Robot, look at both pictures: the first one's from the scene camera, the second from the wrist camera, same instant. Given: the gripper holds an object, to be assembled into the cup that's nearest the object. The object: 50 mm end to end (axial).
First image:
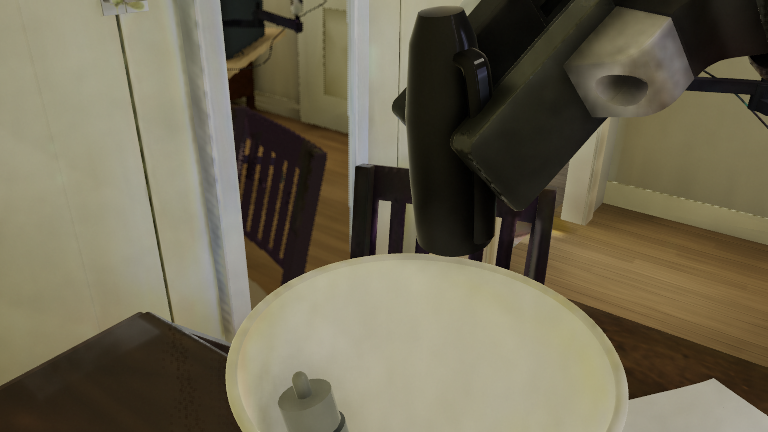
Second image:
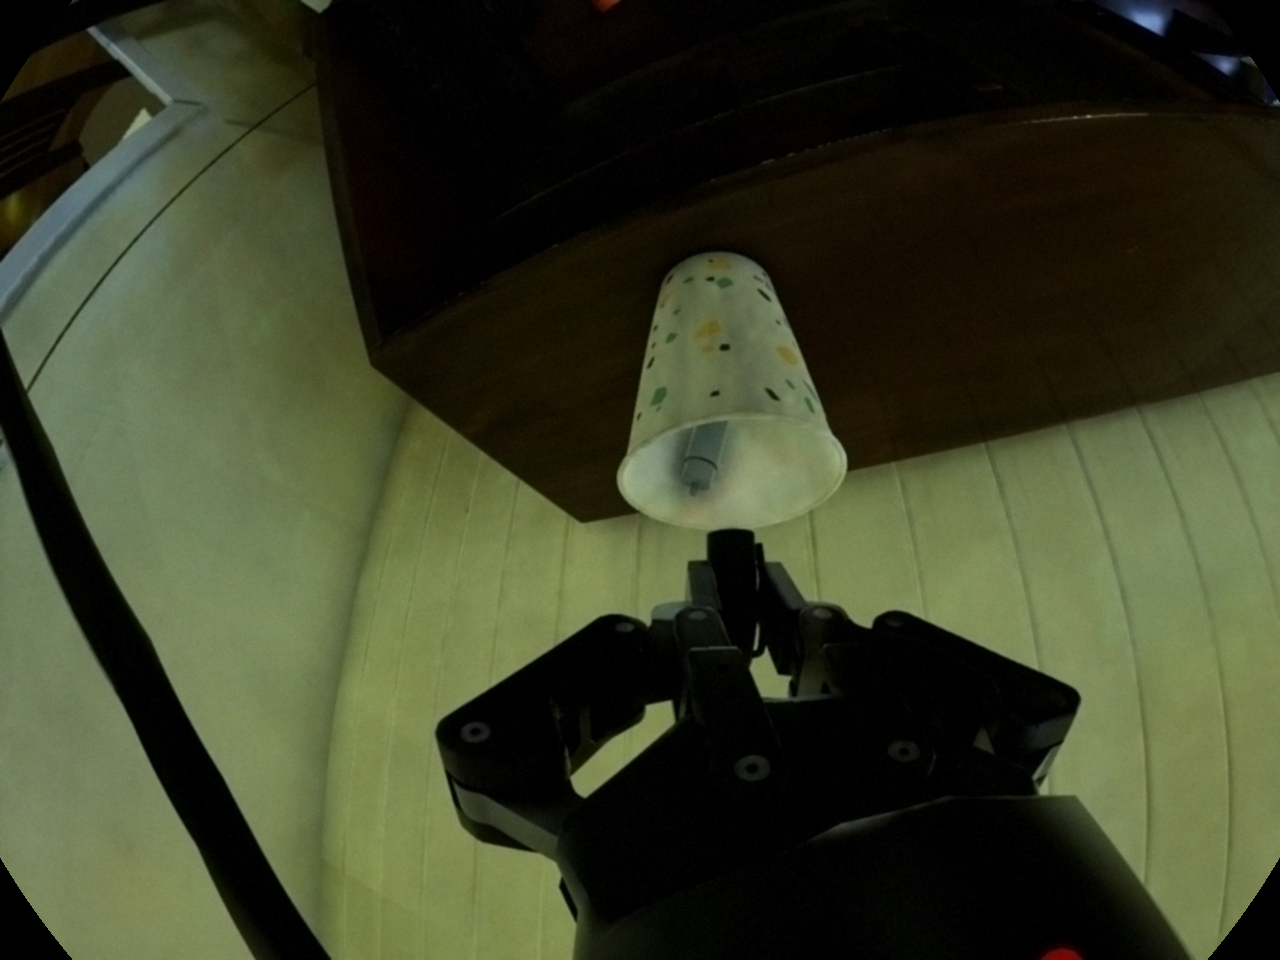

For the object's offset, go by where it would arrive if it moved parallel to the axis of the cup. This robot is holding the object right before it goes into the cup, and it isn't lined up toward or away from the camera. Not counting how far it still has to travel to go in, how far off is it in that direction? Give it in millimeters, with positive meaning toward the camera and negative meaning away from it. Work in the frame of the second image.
+9.4 mm

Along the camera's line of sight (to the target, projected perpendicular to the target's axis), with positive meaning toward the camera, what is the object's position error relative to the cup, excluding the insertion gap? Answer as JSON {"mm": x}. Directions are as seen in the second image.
{"mm": 9.4}

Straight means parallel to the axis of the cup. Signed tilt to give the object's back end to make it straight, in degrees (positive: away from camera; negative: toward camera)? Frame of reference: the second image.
-8°

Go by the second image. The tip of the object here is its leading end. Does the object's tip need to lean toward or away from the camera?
It needs to lean away from the camera.

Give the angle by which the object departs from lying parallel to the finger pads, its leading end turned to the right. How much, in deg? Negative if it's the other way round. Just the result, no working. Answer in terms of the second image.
0
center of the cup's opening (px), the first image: [422, 346]
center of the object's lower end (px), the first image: [454, 235]
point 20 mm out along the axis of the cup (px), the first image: [425, 273]
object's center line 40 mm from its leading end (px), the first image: [443, 59]
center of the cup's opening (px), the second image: [732, 483]
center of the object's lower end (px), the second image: [730, 535]
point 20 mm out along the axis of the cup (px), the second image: [734, 530]
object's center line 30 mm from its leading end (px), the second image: [732, 620]
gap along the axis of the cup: 25.9 mm
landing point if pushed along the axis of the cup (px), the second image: [727, 471]
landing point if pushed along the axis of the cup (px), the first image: [448, 329]

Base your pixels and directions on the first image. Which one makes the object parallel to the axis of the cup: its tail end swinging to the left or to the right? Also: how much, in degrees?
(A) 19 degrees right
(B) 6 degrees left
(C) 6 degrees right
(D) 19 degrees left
C
